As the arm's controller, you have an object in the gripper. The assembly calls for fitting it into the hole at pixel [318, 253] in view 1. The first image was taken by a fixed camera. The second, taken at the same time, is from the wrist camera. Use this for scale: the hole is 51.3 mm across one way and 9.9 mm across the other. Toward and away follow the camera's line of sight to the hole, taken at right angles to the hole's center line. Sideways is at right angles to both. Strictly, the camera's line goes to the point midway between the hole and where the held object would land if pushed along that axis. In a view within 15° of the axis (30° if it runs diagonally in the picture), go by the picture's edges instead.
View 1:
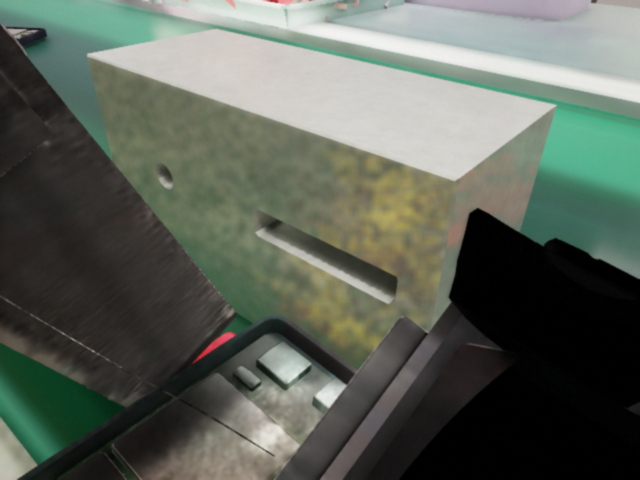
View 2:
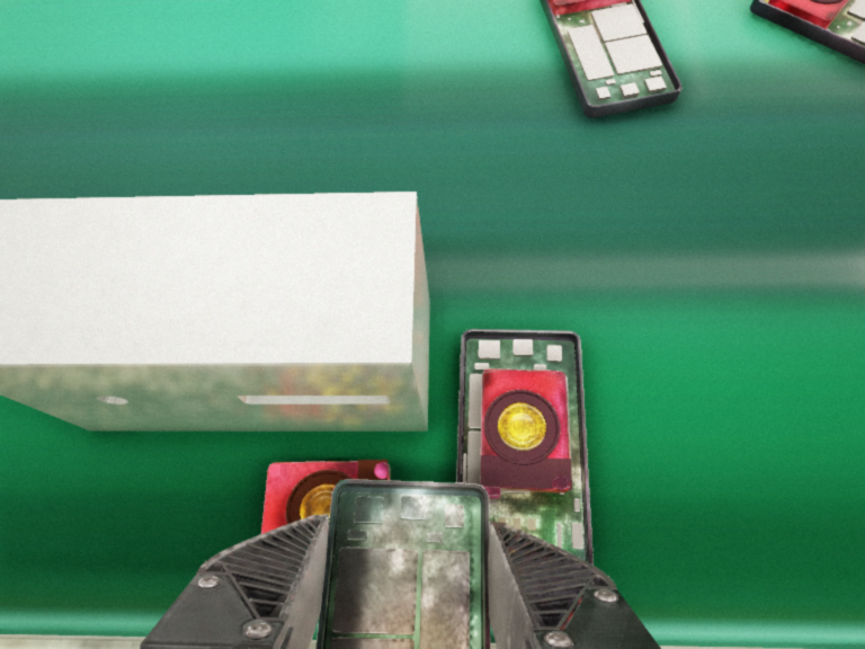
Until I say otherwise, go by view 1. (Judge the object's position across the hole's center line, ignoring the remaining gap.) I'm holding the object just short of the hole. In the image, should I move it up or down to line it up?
up

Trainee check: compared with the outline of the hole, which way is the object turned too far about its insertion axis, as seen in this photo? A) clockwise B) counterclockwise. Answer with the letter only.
A

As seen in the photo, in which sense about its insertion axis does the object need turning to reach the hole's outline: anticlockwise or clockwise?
anticlockwise

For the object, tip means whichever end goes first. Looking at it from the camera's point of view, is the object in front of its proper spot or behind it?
front

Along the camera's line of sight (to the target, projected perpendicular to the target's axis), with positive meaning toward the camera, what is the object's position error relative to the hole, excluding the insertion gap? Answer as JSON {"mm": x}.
{"mm": 16}

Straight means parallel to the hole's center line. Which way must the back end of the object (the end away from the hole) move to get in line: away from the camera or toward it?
Away from the camera

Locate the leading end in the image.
(357, 383)

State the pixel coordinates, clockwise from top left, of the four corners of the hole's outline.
(252, 207), (398, 277), (394, 307), (254, 234)

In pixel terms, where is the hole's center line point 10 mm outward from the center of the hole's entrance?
(293, 270)

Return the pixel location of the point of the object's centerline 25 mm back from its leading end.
(273, 463)

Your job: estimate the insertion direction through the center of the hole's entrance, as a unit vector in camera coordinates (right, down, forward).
[0.64, -0.43, 0.64]

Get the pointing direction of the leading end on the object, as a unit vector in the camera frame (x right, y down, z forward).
[0.64, -0.38, 0.67]

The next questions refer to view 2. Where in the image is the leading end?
(411, 483)

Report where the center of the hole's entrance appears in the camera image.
(314, 399)

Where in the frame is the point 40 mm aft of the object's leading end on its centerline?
(406, 621)

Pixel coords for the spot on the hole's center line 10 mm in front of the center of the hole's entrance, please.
(311, 428)

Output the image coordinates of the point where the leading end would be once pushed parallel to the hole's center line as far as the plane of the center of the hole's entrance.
(413, 402)

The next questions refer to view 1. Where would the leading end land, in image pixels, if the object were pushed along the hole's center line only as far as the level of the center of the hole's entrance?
(422, 316)

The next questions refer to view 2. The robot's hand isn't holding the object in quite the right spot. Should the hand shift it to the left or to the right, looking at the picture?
It should shift it to the left.
